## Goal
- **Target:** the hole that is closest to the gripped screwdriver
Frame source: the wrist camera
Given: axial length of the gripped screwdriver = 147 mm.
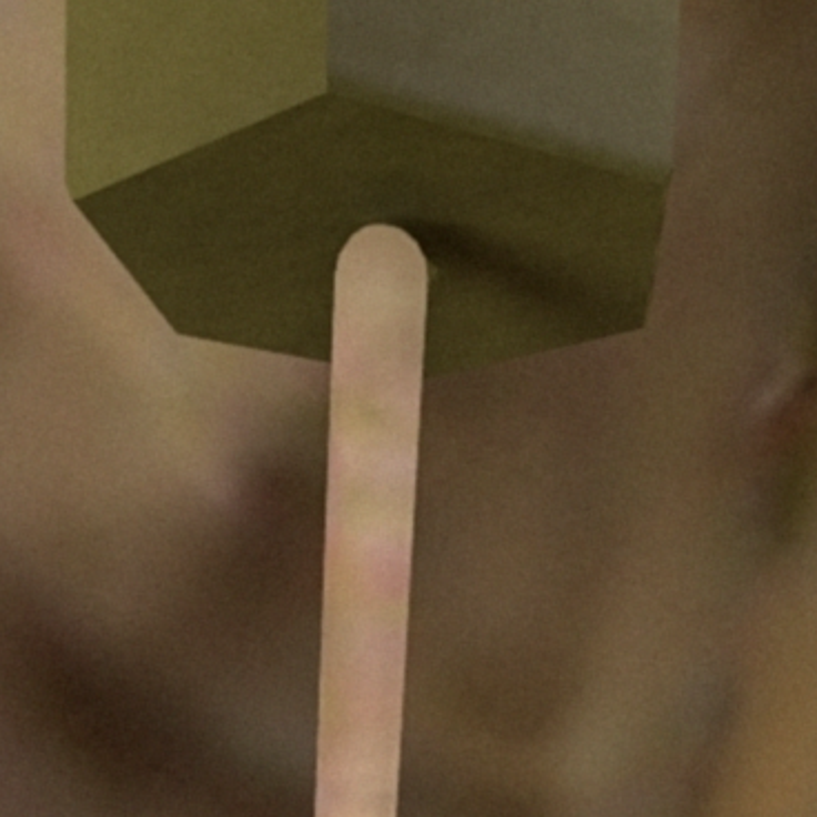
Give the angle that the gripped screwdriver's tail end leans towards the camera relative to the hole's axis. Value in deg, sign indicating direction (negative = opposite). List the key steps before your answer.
If it were straight, the gripped screwdriver would be seen about 65° from end-on
It's seen about 79° from end-on
Its tail end leans 79 - 65 = 14° farther from the camera, so its leading end points closer to the camera
Answer: -14

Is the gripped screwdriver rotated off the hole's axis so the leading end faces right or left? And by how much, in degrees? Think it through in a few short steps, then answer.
Leading end at (383, 225)
20 mm back along its center line: (360, 699)
If it were straight, that would be at (371, 702)
The difference has a component of 11.1 px left
At about 21.8 px/mm, that's 11.1 / 21.8 = 0.5 mm
Its tail end leans asin(0.5 / 20) = 1° that way, so its leading end points right
Answer: Right, 1 degree

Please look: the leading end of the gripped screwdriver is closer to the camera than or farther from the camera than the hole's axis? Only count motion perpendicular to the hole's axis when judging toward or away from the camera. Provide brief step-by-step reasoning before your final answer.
Leading end at (383, 225), hole at (385, 270)
Gap along the axis ≈ 0.5 mm
Pushed straight in, it lands at (384, 212)
Its miss has a component of 58.3 px closer to the camera
Scale that way ≈ 10.44 px/mm
Offset = 58.3 / 10.44 = 5.6 mm
Answer: Closer
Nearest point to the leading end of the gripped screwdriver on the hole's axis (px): (385, 282)
